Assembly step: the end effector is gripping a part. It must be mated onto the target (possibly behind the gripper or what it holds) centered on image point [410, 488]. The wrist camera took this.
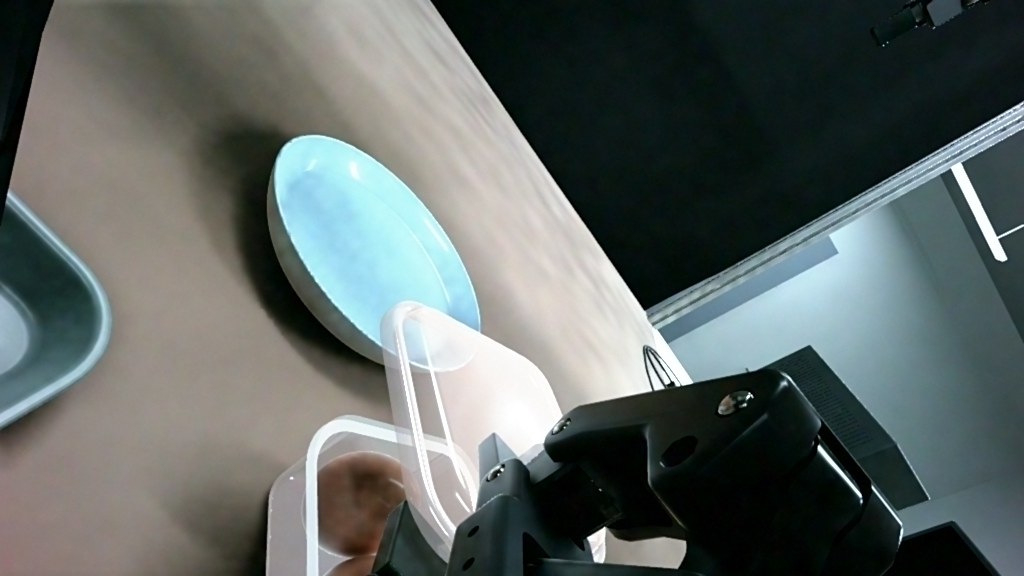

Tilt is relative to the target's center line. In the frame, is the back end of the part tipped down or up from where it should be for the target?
up

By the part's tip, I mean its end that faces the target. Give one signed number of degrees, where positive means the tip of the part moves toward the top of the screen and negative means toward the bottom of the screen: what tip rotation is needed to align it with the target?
6

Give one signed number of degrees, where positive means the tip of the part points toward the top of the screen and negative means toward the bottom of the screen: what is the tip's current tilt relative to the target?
-6

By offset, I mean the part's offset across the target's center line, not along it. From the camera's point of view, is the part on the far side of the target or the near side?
The far side

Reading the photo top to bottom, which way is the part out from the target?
Toward the top
